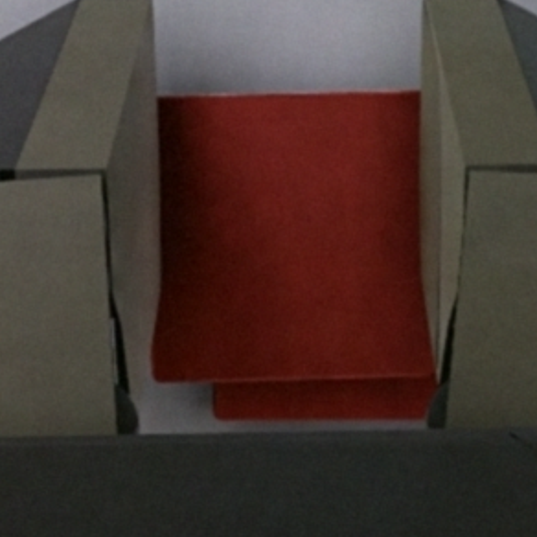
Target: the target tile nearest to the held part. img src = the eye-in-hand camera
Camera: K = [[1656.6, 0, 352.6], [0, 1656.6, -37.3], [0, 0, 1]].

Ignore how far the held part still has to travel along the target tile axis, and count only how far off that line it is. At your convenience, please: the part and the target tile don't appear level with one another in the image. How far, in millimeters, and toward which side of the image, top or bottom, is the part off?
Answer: Toward the top, 6 mm
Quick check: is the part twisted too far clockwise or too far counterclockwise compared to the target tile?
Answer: counterclockwise
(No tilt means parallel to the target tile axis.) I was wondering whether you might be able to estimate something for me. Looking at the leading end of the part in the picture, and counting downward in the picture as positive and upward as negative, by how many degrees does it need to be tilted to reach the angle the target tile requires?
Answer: +7°
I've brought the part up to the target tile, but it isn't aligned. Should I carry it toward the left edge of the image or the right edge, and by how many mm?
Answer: The right edge, 5 mm
